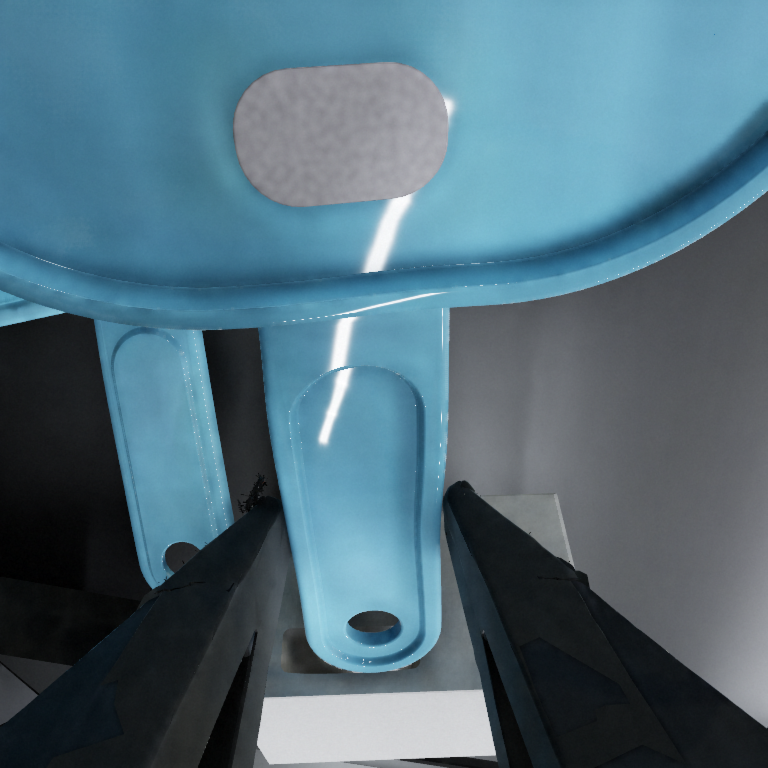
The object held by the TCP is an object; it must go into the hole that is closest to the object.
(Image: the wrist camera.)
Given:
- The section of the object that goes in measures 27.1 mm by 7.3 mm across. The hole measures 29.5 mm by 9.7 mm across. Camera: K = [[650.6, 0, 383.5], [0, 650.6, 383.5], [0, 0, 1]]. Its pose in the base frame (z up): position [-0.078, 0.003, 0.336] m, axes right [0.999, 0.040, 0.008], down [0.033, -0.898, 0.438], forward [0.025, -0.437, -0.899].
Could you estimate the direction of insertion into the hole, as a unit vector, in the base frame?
[0.04, -0.92, -0.40]

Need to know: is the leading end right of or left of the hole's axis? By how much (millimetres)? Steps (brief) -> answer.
Leading end at (374, 660), hole at (350, 649)
Gap along the axis ≈ 1.1 mm
Pushed straight in, it lands at (374, 661)
Its miss has a component of 22.5 px right
Scale that way ≈ 4.72 px/mm
Offset = 22.5 / 4.72 = 4.8 mm
=> 4.8 mm right

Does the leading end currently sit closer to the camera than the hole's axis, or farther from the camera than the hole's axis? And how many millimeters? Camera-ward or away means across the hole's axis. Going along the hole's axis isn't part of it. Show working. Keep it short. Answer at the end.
Leading end at (374, 660), hole at (350, 649)
Gap along the axis ≈ 1.1 mm
Pushed straight in, it lands at (374, 661)
Its miss has a component of 14.2 px closer to the camera
Scale that way ≈ 4.86 px/mm
Offset = 14.2 / 4.86 = 2.9 mm
=> 2.9 mm closer

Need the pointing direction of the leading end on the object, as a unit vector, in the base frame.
[0.05, -0.98, -0.17]

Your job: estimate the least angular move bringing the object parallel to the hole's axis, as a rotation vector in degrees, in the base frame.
[14, 1, -1]

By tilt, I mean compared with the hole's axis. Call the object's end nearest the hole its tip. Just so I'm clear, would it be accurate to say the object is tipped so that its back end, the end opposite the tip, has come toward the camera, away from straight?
No

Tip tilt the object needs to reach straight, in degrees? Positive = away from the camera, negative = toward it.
+14°

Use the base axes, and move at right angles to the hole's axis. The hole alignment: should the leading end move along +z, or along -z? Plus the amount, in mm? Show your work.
Move right ≈ -4.8 mm, along [0.99, 0.07, -0.07]
Move farther from the camera ≈ 2.9 mm, along [-0.09, 0.40, -0.91]
z: -4.8 × -0.07 + 2.9 × -0.91 = -2.3 mm
=> 2.3 mm -z
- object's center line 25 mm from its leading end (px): (371, 585)
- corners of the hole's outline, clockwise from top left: (283, 628), (418, 624), (421, 670), (280, 675)
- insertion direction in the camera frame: [0.00, 0.65, 0.76]
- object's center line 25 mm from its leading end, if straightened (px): (373, 614)
